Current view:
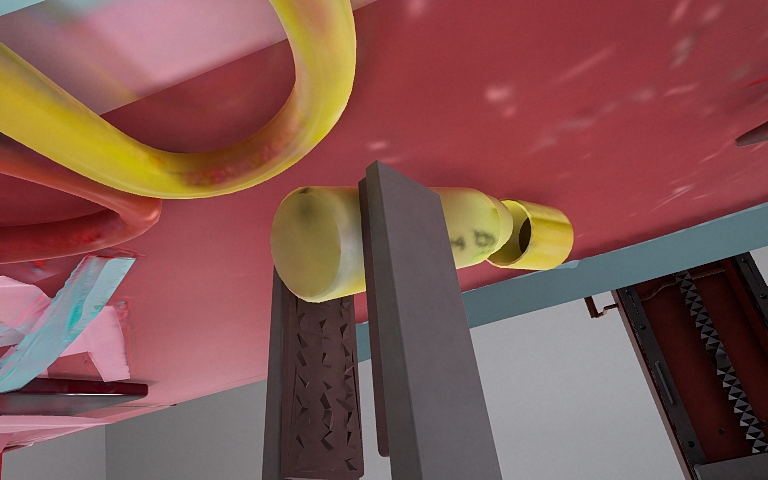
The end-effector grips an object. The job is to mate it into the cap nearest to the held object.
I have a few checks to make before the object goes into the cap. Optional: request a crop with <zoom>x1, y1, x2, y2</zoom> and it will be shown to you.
<zoom>410, 140, 580, 310</zoom>
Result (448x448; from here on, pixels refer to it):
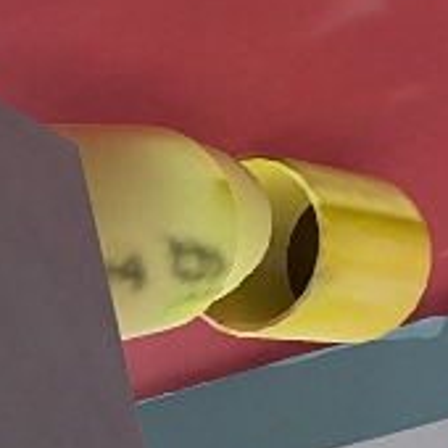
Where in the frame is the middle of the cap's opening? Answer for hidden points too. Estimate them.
(248, 244)
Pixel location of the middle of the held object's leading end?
(208, 221)
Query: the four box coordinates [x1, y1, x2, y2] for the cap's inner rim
[184, 163, 320, 325]
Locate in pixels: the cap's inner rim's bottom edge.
(236, 324)
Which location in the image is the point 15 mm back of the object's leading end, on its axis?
(149, 227)
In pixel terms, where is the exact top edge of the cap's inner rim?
(261, 163)
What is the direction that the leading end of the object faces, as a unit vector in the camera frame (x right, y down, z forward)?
[0.63, -0.08, 0.78]
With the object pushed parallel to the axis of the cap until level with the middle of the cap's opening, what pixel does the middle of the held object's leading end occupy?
(248, 227)
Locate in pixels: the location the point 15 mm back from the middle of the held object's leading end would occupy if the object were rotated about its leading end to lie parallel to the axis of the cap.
(129, 209)
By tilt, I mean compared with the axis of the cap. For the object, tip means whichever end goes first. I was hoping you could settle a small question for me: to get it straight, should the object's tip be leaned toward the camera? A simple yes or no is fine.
Yes
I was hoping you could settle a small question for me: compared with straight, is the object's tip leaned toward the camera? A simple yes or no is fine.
No
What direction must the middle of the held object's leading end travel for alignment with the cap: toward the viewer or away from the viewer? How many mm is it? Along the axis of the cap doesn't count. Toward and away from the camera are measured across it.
0.5 mm toward
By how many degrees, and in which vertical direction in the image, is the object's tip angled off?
7.1° up
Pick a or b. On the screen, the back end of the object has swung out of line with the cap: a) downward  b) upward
a
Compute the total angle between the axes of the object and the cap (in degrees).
13.9
